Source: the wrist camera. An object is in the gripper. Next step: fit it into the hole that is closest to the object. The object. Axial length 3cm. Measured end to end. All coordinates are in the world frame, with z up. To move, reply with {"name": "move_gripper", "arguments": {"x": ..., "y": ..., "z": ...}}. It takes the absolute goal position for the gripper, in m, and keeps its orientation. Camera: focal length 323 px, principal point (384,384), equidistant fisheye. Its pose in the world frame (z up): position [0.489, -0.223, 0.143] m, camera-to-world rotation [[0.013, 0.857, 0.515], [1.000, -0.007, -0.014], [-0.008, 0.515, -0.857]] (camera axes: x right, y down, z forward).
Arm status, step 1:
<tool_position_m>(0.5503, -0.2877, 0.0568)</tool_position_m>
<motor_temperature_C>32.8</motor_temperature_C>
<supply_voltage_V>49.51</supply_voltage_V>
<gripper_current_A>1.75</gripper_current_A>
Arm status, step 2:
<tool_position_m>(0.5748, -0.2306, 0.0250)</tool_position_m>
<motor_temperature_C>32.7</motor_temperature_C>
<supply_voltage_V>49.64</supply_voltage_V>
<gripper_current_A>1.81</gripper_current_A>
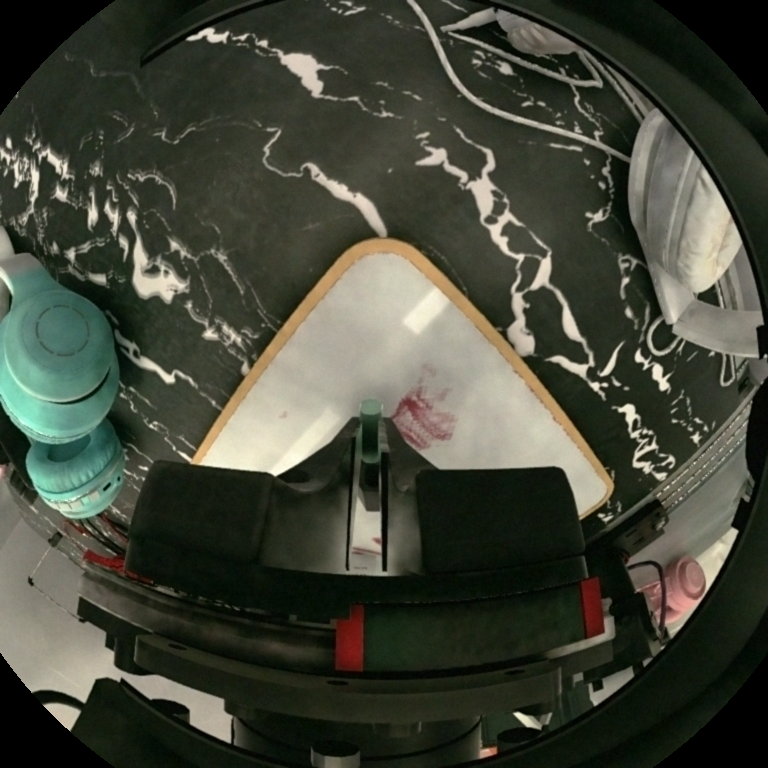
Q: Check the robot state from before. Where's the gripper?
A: (0.5748, -0.2306, 0.0250)

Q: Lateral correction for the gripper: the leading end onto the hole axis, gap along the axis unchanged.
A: {"name": "move_gripper", "arguments": {"x": 0.5748, "y": -0.2302, "z": 0.0250}}

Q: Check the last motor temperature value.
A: 32.7 C

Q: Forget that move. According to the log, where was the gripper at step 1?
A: (0.5503, -0.2877, 0.0568)
